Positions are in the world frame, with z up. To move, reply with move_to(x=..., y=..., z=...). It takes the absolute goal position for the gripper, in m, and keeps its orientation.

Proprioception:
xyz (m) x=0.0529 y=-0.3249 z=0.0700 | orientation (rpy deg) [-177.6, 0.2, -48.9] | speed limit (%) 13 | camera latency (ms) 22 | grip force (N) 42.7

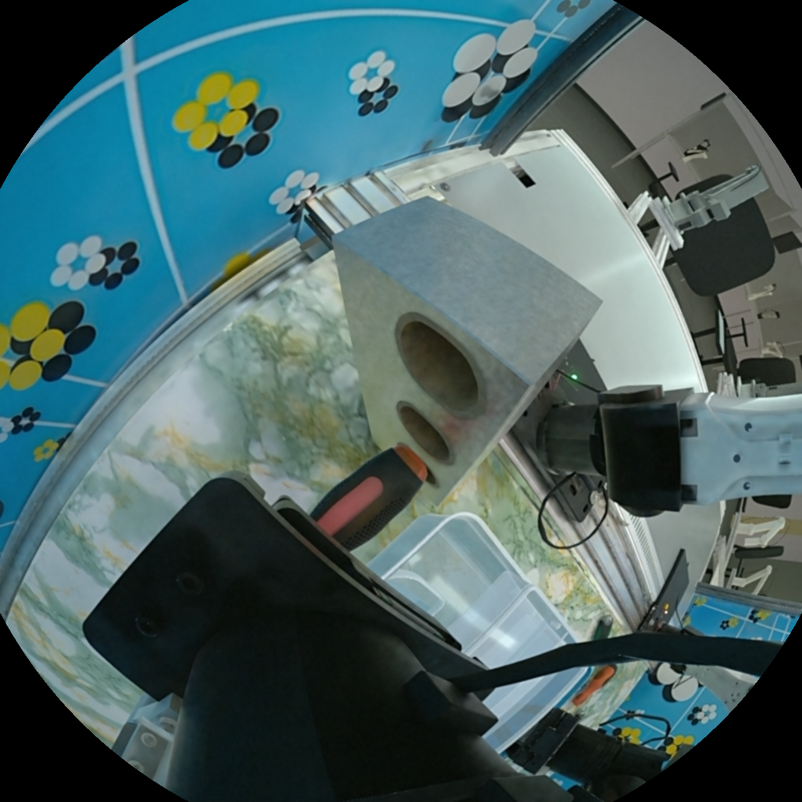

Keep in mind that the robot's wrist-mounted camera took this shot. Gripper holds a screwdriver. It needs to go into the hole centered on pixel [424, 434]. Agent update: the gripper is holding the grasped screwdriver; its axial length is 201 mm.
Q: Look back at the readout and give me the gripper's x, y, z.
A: x=0.0529 y=-0.3249 z=0.0700
